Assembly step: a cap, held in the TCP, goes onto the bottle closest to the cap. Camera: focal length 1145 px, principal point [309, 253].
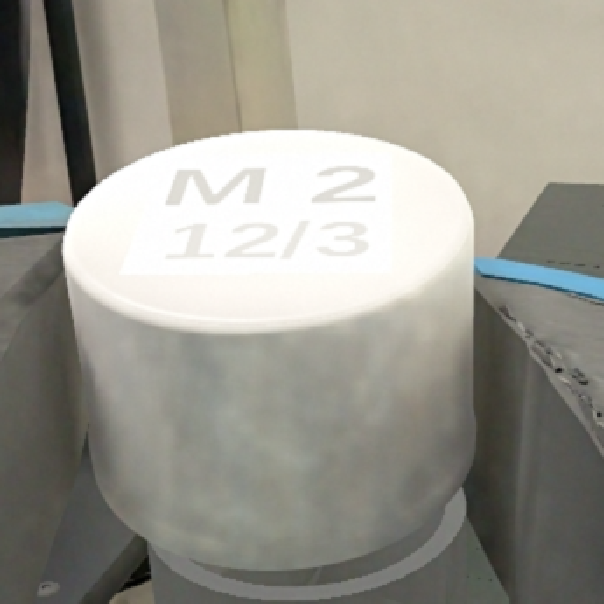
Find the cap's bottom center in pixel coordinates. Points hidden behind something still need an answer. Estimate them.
[284, 428]

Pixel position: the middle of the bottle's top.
[305, 502]

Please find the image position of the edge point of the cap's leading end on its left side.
[93, 443]

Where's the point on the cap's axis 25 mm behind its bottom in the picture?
[268, 227]

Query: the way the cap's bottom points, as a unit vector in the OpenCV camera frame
[0.05, 0.86, 0.51]

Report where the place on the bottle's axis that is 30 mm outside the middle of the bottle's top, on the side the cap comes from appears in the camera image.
[285, 243]

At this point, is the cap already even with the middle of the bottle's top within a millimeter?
No

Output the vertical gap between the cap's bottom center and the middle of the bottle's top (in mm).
8.2 mm

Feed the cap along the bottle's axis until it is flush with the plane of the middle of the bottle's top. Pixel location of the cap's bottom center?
[289, 494]

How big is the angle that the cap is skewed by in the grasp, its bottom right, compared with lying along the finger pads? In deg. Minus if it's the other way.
2

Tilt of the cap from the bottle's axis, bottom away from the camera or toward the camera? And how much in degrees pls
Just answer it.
Away, 11°

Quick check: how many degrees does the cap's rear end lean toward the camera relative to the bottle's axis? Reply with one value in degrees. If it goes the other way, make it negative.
11

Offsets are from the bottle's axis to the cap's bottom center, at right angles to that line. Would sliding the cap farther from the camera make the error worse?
Yes

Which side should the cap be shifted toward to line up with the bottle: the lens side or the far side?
the lens side
